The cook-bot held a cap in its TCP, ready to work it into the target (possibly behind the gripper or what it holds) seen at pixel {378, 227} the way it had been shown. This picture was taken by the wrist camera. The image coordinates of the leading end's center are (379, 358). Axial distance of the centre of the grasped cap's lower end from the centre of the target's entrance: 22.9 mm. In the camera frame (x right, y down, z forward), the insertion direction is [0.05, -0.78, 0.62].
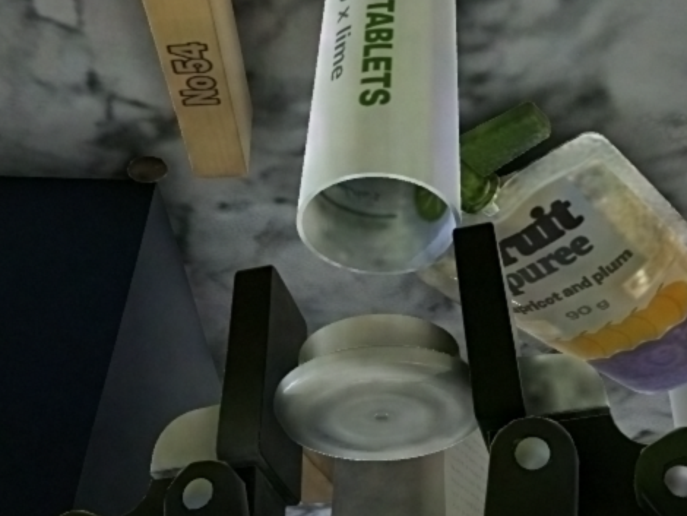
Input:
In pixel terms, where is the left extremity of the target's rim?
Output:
(301, 223)
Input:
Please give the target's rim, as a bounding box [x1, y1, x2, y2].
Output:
[301, 176, 455, 271]
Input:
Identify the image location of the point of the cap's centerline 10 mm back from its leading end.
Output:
(381, 411)
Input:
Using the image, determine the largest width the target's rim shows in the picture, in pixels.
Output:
154
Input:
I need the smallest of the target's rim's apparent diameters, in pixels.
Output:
95
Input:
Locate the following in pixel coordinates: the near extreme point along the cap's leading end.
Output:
(381, 313)
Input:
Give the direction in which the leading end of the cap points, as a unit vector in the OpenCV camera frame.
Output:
[-0.02, -0.77, 0.63]
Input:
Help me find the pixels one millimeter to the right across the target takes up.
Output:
5.5
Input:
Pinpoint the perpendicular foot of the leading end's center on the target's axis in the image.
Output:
(373, 337)
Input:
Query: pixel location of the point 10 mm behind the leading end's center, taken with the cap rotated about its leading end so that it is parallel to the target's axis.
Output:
(377, 412)
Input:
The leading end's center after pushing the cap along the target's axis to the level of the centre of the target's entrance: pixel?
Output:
(384, 250)
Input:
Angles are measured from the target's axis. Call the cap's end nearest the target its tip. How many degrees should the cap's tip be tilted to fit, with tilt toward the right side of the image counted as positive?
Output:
4°
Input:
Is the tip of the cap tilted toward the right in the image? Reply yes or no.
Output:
no
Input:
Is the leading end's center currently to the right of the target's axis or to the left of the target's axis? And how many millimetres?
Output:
1.2 mm right
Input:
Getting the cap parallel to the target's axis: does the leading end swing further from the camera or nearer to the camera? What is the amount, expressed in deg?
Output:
1° nearer
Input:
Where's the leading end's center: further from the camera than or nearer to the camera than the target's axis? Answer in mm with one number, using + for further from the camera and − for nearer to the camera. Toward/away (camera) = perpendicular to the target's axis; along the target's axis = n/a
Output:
6.9
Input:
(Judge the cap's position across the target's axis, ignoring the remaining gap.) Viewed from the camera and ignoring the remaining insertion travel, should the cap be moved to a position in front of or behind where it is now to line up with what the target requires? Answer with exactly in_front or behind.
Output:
in_front
